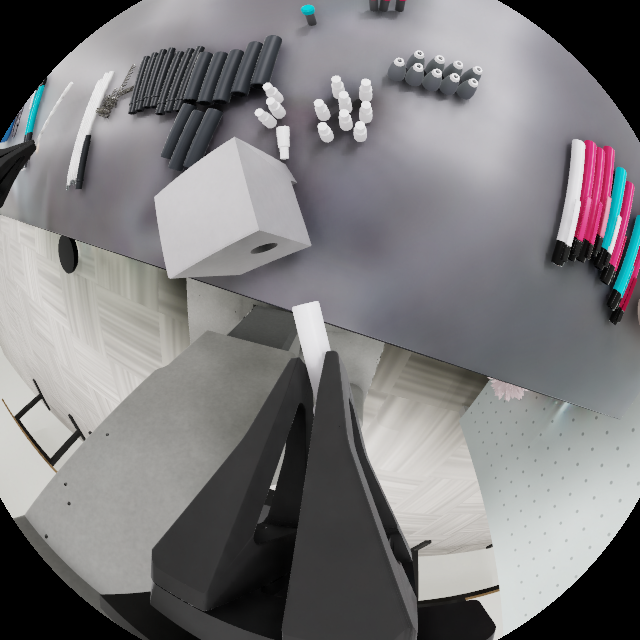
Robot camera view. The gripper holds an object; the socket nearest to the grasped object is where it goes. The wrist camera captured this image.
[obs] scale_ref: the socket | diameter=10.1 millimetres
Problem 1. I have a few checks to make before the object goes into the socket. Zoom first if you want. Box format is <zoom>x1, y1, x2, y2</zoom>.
<zoom>160, 150, 410, 400</zoom>
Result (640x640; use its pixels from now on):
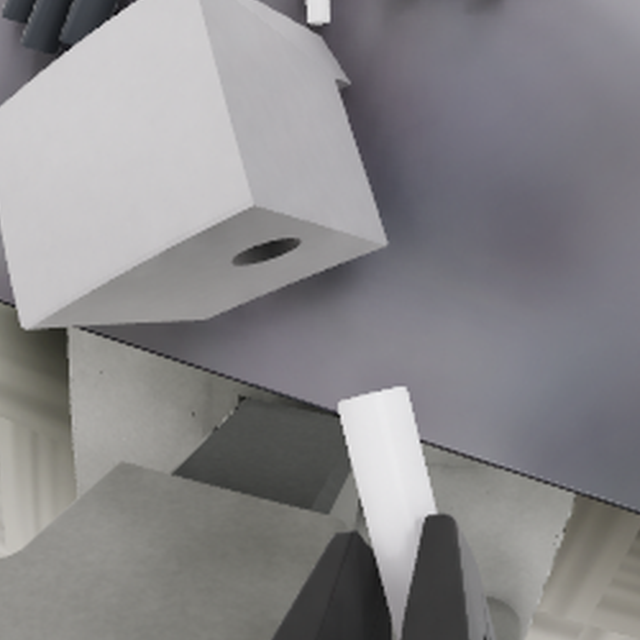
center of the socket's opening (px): (266, 252)
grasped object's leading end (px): (371, 394)
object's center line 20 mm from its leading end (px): (406, 537)
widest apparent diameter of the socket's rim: 73 px
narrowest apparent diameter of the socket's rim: 18 px
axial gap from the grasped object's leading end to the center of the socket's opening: 23 mm
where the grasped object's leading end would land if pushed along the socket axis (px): (321, 231)
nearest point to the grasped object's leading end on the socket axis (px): (314, 411)
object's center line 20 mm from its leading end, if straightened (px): (415, 534)
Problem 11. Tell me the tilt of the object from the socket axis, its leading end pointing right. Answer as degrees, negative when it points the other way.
4
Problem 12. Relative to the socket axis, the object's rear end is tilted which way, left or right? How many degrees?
left, 4°
